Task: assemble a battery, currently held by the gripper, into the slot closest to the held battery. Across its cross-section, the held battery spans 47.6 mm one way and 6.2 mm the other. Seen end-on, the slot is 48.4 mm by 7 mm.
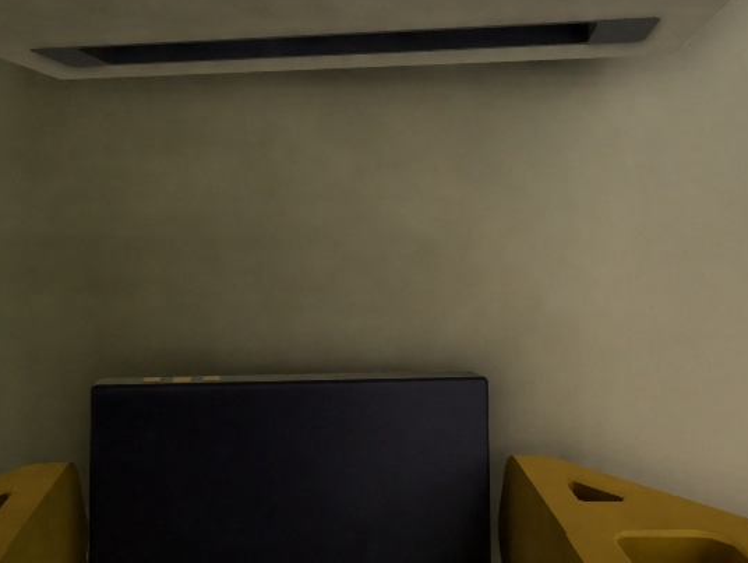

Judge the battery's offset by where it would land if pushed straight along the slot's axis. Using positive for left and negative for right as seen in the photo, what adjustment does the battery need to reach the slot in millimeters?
-3 mm

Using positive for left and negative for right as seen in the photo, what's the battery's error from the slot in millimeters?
+3 mm

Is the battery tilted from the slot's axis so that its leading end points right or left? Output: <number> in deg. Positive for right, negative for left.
-1

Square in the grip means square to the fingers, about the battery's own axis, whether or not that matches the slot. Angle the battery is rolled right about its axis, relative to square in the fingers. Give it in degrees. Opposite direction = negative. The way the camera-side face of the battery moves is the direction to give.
+5

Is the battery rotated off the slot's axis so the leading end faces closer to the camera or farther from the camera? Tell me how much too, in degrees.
farther, 2 degrees

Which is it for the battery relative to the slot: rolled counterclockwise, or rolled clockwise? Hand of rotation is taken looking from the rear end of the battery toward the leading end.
clockwise

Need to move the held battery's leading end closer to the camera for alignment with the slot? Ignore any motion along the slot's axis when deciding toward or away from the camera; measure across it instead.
yes

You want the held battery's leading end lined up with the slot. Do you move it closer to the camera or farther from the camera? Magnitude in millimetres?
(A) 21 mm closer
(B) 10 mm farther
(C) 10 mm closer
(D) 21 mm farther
A

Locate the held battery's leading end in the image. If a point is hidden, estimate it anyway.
(293, 376)

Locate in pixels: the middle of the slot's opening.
(325, 45)

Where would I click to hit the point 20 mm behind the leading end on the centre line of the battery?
(294, 542)

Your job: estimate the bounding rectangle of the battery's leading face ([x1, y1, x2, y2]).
[89, 369, 490, 384]

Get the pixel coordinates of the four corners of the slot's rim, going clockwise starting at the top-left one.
(74, 48), (598, 22), (587, 42), (109, 64)

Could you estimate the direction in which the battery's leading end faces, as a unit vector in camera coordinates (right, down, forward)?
[0.00, -1.00, 0.05]

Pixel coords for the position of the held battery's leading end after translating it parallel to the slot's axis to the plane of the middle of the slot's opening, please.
(295, 87)
